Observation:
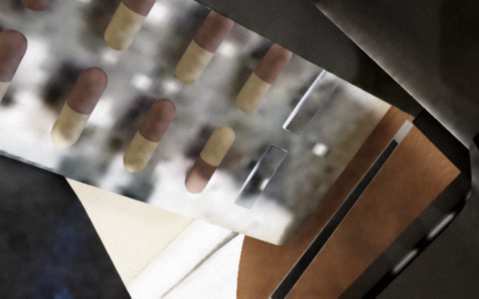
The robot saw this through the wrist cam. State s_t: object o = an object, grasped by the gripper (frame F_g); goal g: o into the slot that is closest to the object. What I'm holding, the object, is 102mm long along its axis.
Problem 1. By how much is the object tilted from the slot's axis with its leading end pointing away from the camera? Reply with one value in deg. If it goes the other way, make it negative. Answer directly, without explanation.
4
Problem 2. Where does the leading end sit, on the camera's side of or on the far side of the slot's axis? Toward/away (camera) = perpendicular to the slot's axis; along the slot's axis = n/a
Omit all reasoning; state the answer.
far side
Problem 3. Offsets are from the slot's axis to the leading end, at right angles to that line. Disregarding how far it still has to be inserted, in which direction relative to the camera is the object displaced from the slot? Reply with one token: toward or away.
away
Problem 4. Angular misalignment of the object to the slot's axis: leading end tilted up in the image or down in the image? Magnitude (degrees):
1° up
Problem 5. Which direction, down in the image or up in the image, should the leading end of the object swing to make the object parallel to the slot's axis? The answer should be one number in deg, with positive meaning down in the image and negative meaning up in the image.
1
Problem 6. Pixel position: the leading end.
(343, 168)
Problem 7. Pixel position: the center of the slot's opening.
(332, 228)
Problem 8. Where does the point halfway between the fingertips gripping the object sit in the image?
(90, 50)
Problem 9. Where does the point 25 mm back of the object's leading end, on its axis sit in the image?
(275, 137)
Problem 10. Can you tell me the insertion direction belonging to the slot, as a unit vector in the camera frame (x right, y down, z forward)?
[0.79, 0.40, 0.45]
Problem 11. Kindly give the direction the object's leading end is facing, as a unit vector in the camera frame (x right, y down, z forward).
[0.77, 0.38, 0.51]
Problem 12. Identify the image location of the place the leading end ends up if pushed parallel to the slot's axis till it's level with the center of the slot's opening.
(349, 171)
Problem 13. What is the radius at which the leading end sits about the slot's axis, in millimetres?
17
